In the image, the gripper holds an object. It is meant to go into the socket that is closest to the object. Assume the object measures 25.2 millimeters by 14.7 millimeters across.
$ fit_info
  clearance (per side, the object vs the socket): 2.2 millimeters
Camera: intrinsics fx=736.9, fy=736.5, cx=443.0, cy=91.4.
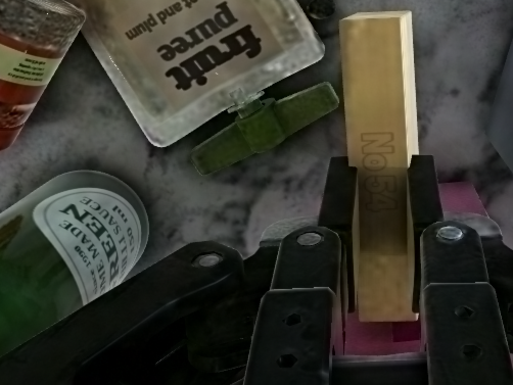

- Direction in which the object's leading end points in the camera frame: [0.04, 0.98, 0.17]
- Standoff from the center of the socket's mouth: 5.6 mm
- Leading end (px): x=394, y=299
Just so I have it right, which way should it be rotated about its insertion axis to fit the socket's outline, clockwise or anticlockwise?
Anticlockwise
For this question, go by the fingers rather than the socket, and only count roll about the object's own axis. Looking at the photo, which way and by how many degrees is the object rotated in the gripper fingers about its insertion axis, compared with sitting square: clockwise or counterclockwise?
clockwise, 8°
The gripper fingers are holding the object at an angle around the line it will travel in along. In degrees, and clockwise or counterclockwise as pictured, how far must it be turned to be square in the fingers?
8 degrees, counterclockwise
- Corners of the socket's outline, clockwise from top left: x=388, y=291, x=453, y=285, x=467, y=334, x=392, y=342
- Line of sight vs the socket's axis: 64°
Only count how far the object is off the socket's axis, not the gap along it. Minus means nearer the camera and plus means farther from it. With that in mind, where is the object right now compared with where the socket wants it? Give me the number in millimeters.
-2.7 mm
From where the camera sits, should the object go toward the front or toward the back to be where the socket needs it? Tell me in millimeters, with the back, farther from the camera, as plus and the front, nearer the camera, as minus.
+2.7 mm
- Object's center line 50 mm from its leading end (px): x=383, y=115
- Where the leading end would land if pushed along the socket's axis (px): x=395, y=319
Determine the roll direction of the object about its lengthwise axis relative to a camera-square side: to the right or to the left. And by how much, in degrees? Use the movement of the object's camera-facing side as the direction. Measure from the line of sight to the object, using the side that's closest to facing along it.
Left, 8°
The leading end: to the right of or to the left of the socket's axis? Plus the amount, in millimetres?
Left, 8.0 mm
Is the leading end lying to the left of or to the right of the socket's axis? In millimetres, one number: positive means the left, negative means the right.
8.0
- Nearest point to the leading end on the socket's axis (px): x=423, y=292
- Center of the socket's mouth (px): x=425, y=311
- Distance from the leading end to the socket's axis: 8.5 mm
